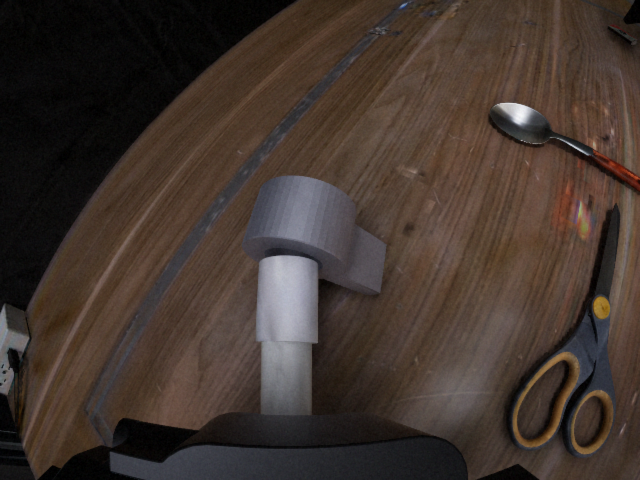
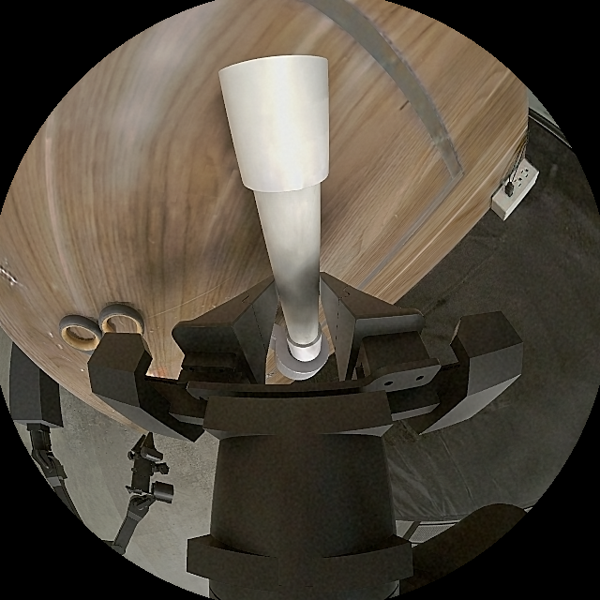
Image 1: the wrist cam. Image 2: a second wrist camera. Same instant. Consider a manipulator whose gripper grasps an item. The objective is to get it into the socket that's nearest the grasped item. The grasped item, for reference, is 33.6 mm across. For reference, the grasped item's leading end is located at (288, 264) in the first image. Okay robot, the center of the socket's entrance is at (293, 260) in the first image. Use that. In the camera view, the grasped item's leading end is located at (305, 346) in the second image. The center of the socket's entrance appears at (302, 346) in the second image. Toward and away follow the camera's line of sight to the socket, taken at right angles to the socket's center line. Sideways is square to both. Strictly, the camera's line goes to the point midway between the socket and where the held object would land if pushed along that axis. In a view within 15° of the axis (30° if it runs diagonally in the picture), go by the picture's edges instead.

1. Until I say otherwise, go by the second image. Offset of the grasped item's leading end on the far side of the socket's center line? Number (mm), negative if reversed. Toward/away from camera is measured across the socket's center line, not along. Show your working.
The second image: leading end at (305, 346), socket at (302, 346)
The first image: leading end at (288, 264), socket at (293, 260)
Let g be the gap along the axis, d the offset away from the second image's camera, and s the offset to the right in the second image
s ≈ 2.6 mm
In the second image it looks 0.6 mm out along the axis: 0.37 g + 0.93 d - 0.01 s = 0.6
In the first image it looks 2.8 mm out along the axis: 0.95 g + 0.28 d - 0.13 s = 2.8
Solving: g = 3.5 mm, d = -0.7 mm
Answer: -0.7

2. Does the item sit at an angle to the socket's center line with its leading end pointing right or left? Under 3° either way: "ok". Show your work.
Leading end at (305, 346)
50 mm back along its center line: (303, 327)
If it were straight, that would be at (314, 328)
The difference has a component of 10.4 px left
At about 1.12 px/mm, that's 10.4 / 1.12 = 9.3 mm
Its back end leans asin(9.3 / 50) = 11° that way, so its leading end points right
Answer: right
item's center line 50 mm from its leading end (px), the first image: (286, 353)
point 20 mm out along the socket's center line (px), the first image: (285, 293)
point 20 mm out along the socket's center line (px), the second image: (305, 339)
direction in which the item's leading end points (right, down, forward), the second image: [0.06, 0.54, 0.84]
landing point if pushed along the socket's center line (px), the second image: (304, 347)
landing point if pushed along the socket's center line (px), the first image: (290, 258)

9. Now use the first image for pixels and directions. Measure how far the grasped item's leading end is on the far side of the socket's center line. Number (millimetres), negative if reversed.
-1.7
